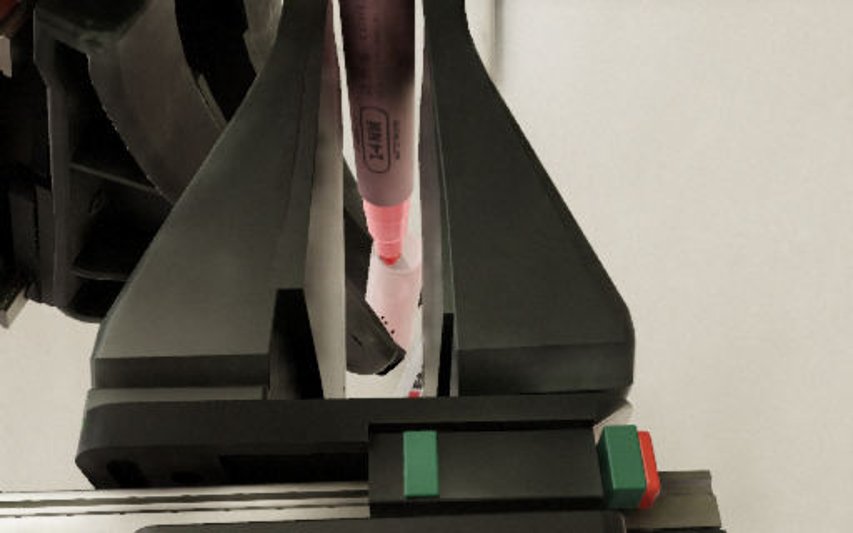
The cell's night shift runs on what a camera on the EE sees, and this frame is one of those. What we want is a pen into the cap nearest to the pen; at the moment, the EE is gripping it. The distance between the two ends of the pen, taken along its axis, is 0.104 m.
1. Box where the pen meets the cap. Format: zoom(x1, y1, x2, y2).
zoom(300, 160, 510, 370)
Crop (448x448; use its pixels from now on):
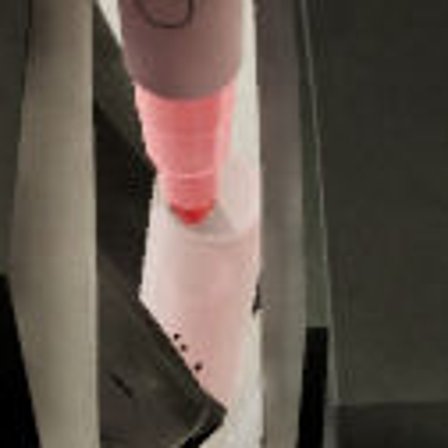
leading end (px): (191, 222)
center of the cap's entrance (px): (212, 194)
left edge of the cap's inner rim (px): (162, 187)
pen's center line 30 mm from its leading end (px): (181, 31)
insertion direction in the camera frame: [-0.11, 0.57, 0.82]
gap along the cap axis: 4.9 mm
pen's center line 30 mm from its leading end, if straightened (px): (216, 33)
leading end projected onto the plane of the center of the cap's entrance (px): (187, 248)
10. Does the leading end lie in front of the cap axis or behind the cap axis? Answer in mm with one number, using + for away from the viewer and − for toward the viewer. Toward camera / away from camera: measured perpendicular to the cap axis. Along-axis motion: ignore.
-7.5
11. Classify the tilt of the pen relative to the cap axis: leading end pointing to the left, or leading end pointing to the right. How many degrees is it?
right, 6°
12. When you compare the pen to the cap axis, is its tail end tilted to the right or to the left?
left
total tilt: 6°
